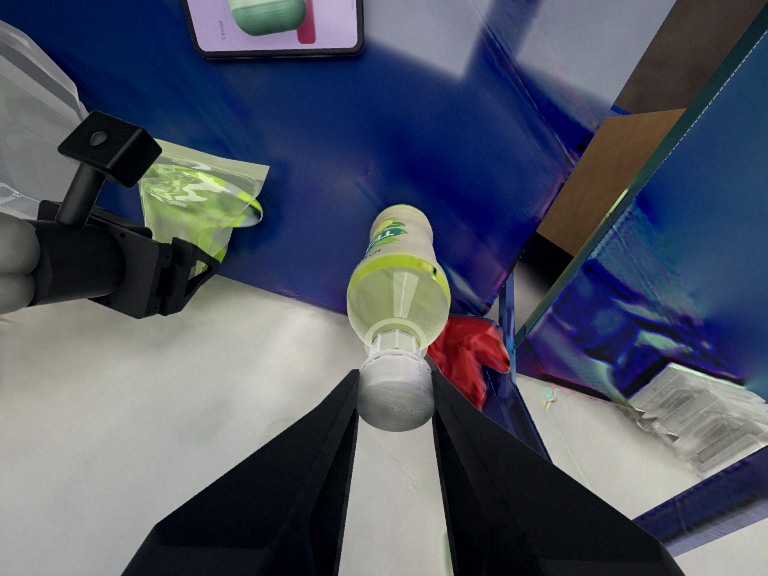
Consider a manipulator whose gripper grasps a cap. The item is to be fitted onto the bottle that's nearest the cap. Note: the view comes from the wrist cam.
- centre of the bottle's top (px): (395, 366)
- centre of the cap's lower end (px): (395, 376)
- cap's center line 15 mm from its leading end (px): (395, 406)
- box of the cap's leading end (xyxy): [359, 348, 431, 400]
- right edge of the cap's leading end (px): (431, 377)
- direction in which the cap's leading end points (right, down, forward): [0.05, -0.48, 0.88]
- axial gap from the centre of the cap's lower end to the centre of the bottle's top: 8.1 mm
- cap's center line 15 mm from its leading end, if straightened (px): (394, 406)
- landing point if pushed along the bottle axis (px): (395, 363)

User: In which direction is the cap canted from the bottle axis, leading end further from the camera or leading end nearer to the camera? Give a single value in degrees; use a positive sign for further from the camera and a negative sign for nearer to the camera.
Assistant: 0

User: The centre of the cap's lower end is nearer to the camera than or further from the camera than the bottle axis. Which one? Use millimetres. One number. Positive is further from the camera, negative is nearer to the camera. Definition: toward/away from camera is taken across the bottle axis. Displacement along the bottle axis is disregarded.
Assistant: -1.9

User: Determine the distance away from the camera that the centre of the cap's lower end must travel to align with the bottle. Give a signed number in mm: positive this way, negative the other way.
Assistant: +1.9

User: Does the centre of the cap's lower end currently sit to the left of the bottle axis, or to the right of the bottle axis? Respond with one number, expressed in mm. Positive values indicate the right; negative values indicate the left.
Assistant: +0.3
